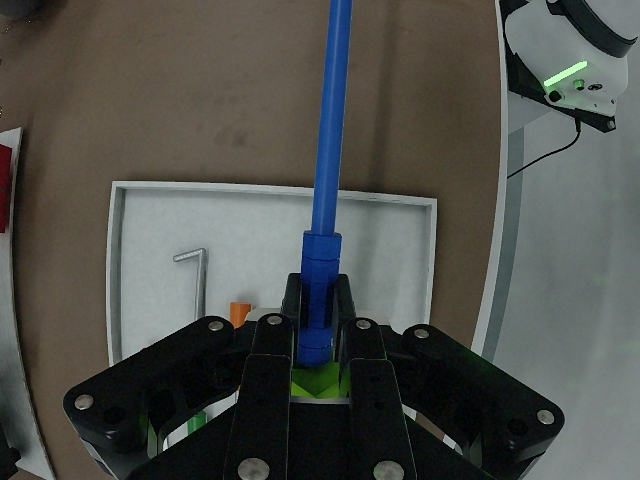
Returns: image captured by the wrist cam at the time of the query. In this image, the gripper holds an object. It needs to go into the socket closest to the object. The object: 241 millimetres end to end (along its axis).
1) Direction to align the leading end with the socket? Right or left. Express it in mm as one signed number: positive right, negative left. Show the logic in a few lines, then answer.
Leading end at (312, 358), socket at (299, 357)
Gap along the axis ≈ 1.3 mm
Pushed straight in, it lands at (311, 360)
Its miss has a component of 12.3 px right
Scale that way ≈ 2.1 px/mm
Offset = 12.3 / 2.1 = 5.9 mm
Answer: -5.9
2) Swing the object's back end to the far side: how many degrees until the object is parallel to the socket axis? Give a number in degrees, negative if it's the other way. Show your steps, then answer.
If it were straight, the object would be seen about 56° from end-on
It's seen about 60° from end-on
Its back end leans 60 - 56 = 4° to the far side, so its leading end points to the near side
Answer: -4
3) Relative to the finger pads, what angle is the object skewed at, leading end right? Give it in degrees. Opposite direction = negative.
-1
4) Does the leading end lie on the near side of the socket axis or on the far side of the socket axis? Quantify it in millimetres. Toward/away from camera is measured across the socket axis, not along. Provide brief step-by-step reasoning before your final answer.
Leading end at (312, 358), socket at (299, 357)
Gap along the axis ≈ 1.3 mm
Pushed straight in, it lands at (311, 360)
Its miss has a component of 2.1 px to the near side
Scale that way ≈ 1.17 px/mm
Offset = 2.1 / 1.17 = 1.8 mm
Answer: 1.8 mm to the near side
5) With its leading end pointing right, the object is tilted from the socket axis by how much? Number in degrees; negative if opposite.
-1
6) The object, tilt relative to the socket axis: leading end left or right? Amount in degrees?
1 degree left
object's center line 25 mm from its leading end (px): (316, 310)
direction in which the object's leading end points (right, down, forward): [-0.08, 0.98, 0.17]
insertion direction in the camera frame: [-0.06, 0.97, 0.24]
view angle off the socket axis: 56 degrees
